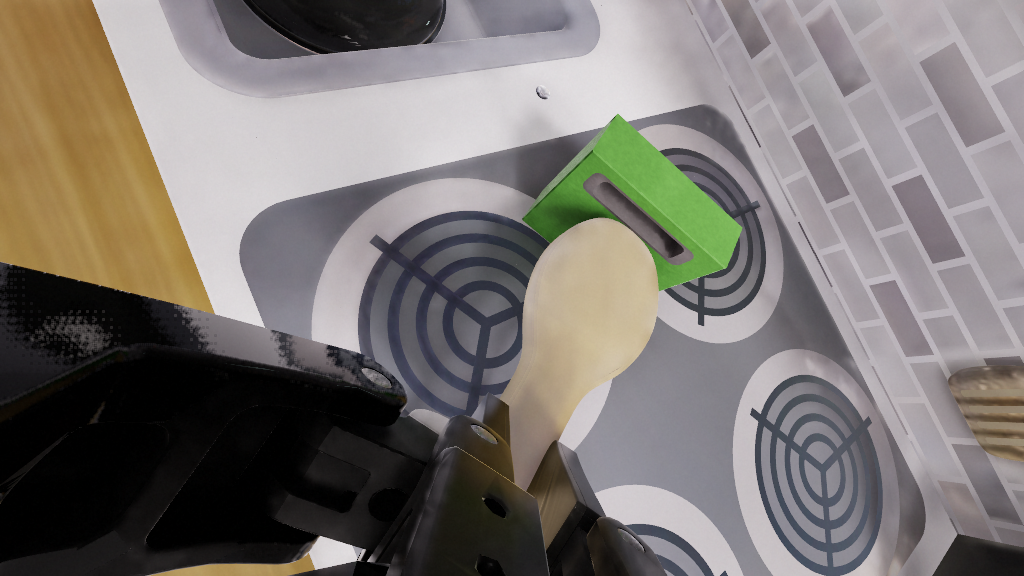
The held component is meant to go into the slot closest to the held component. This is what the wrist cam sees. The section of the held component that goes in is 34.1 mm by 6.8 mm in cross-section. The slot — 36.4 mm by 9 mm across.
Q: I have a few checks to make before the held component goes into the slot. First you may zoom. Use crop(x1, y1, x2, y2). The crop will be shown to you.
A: crop(340, 90, 770, 520)
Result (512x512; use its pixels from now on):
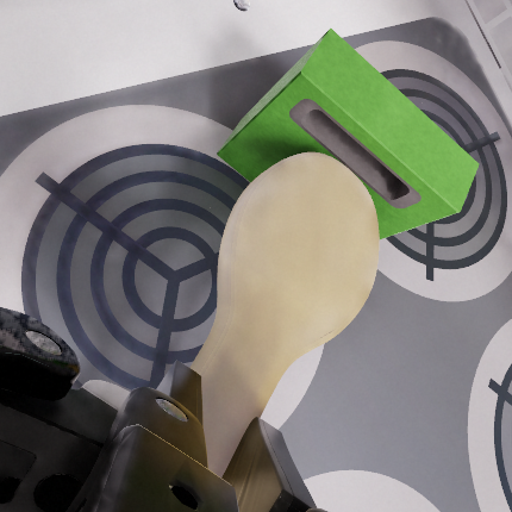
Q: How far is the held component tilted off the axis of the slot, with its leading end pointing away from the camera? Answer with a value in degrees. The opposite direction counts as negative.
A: -1
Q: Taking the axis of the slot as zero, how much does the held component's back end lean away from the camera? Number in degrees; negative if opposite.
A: 1
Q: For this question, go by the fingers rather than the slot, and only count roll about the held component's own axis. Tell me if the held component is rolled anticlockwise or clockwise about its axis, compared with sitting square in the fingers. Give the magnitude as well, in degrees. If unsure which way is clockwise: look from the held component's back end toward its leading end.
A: clockwise, 12°
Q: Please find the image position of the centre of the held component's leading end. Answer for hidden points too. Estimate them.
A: (345,170)
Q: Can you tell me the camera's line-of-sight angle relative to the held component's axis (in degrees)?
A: 52°
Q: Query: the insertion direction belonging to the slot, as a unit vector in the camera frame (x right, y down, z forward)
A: [0.51, -0.75, 0.42]
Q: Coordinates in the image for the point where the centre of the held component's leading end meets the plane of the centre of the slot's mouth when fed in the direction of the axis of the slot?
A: (345,168)
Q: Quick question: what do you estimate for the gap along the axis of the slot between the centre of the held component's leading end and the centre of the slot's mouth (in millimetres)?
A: 0.6 mm
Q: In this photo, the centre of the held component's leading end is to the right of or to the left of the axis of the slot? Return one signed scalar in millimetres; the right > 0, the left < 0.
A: -0.5
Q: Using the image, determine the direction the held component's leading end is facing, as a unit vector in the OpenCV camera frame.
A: [0.51, -0.77, 0.40]
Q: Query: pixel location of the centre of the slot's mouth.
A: (355,156)
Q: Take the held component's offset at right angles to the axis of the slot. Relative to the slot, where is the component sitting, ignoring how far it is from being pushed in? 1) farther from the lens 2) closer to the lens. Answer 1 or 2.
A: 1
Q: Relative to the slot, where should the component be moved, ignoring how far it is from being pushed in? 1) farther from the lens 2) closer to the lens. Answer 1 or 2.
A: 2
